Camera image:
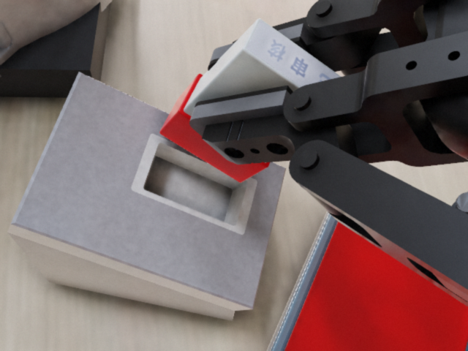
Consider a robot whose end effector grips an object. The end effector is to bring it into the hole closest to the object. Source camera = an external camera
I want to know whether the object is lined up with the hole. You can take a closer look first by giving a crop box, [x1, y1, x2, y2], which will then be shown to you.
[120, 0, 410, 290]
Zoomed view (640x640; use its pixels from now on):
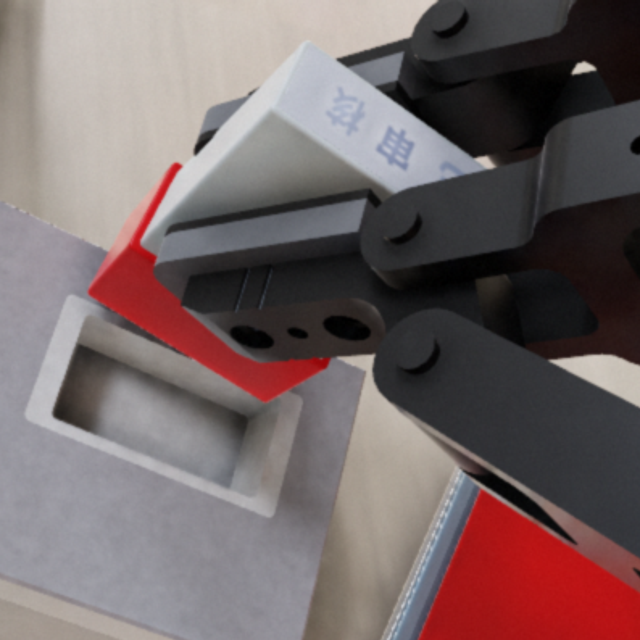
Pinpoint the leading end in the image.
[198, 310]
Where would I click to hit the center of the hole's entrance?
[172, 407]
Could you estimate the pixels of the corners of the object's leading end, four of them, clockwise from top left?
[129, 214], [302, 324], [266, 405], [85, 294]
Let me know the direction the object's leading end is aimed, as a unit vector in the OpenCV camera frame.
[-0.43, 0.27, 0.86]
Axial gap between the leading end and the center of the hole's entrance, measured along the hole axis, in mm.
4.2 mm
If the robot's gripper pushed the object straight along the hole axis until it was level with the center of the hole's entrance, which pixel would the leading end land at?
[189, 317]
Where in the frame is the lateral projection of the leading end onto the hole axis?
[181, 401]
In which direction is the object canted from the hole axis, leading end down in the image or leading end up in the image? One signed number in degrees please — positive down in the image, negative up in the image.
1
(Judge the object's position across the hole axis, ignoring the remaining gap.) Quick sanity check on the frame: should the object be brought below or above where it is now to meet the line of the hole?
Below
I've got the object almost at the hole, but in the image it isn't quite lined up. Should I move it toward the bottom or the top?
bottom
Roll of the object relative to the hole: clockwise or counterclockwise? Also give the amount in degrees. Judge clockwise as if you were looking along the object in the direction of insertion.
9° clockwise
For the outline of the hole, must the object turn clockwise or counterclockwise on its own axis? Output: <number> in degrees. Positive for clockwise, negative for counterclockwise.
-9
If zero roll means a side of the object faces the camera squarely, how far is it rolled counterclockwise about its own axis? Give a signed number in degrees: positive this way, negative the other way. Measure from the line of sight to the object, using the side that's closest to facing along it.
21
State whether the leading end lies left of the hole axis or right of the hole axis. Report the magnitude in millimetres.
2.9 mm right
